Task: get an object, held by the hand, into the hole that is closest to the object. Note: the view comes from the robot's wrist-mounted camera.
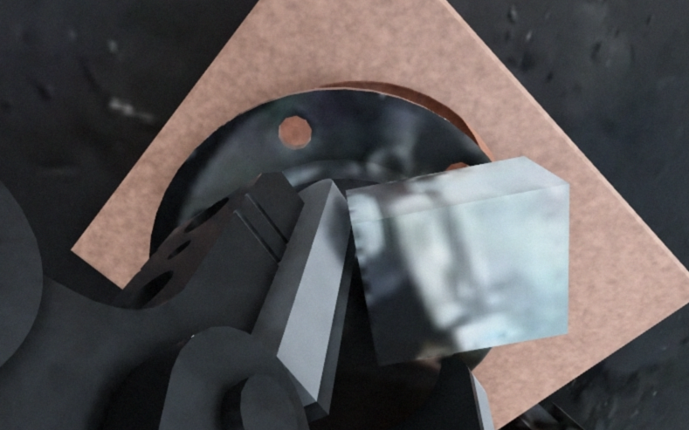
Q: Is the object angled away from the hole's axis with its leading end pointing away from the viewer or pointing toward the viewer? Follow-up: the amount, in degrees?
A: 0°
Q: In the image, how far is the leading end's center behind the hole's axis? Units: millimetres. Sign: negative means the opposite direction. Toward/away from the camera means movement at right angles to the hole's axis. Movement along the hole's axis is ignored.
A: -3
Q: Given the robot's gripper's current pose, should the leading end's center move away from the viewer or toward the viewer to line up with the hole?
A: Away
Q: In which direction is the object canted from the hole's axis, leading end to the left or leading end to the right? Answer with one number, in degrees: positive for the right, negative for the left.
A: -6
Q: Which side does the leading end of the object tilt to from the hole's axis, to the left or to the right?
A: Left
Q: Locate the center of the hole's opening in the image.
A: [357, 237]
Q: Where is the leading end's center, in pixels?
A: [337, 273]
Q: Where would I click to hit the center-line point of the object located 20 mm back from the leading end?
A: [341, 329]
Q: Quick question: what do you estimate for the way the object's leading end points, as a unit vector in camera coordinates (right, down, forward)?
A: [-0.03, -0.42, 0.91]
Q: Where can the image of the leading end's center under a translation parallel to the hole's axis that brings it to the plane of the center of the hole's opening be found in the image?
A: [345, 224]
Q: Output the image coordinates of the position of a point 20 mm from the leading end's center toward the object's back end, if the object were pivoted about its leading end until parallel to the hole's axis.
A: [328, 327]
